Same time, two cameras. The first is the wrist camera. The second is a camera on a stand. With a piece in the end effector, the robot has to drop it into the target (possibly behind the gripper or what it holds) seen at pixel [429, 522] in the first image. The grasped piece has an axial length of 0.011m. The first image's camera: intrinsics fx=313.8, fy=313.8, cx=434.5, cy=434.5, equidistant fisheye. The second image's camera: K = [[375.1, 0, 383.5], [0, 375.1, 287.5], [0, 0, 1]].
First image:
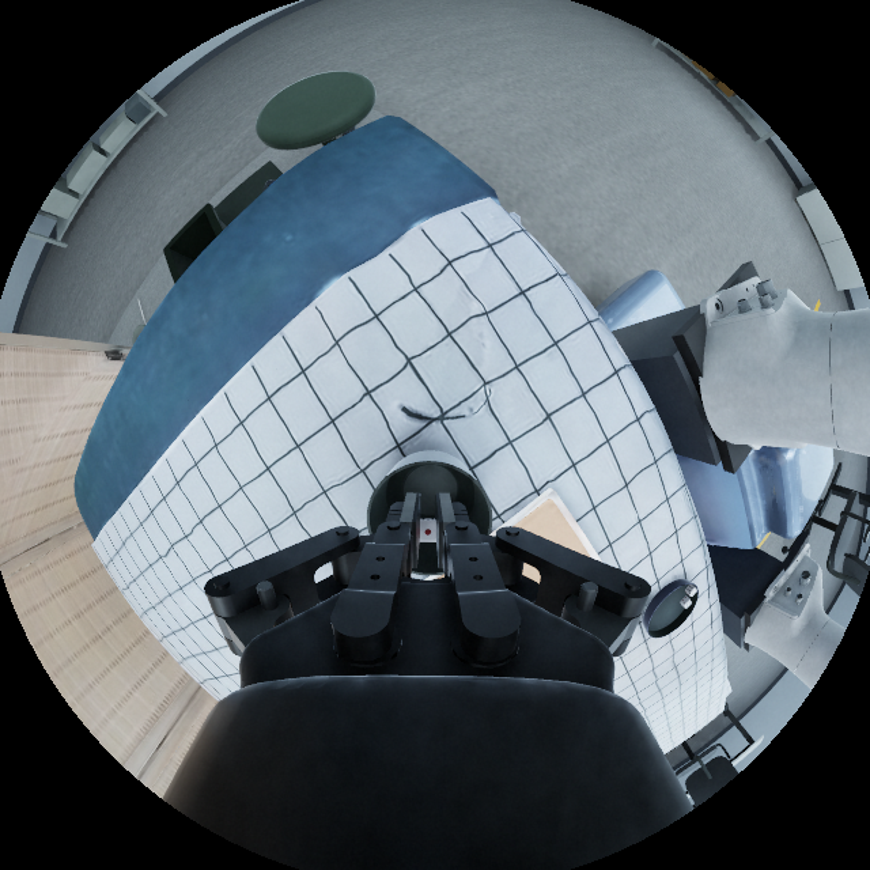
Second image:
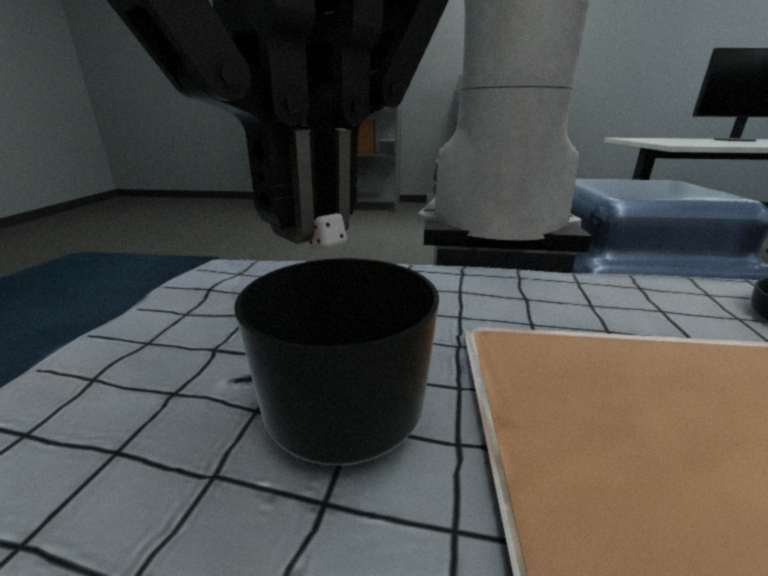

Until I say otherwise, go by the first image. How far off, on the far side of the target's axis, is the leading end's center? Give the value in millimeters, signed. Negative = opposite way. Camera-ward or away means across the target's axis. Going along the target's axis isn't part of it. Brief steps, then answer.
The first image: leading end at [428, 528], target at [429, 522]
The second image: leading end at [328, 246], target at [339, 292]
Let g be the gap along the axis, d the offset away from the first image's camera, and s the offset to the right in the first image
s ≈ -0.6 mm
In the first image it looks 3.1 mm out along the axis: 0.4 g + 0.92 d = 3.1
In the second image it looks 17.2 mm out along the axis: 0.9 g - 0.35 d + 0.26 s = 17.2
Solving: g = 17.6 mm, d = -4.3 mm
=> -4.3

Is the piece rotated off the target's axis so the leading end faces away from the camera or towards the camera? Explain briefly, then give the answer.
Leading end at [428, 528]
10 mm back along its center line: [427, 531]
If it were straight, that would be at [427, 536]
The difference has a component of 4.6 px towards the camera
At about 1.76 px/mm, that's 4.6 / 1.76 = 2.6 mm
Its tail end leans asin(2.6 / 10) = 15° that way, so its leading end points away from the camera
=> away
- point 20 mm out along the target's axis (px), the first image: [428, 537]
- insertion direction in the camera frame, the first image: [0.00, -0.13, 0.99]
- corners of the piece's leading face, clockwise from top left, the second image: [308, 250], [331, 243], [349, 242], [325, 249]
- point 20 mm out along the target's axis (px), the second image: [336, 242]
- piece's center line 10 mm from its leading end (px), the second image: [323, 219]
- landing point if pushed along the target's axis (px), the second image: [331, 289]
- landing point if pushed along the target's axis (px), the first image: [428, 516]
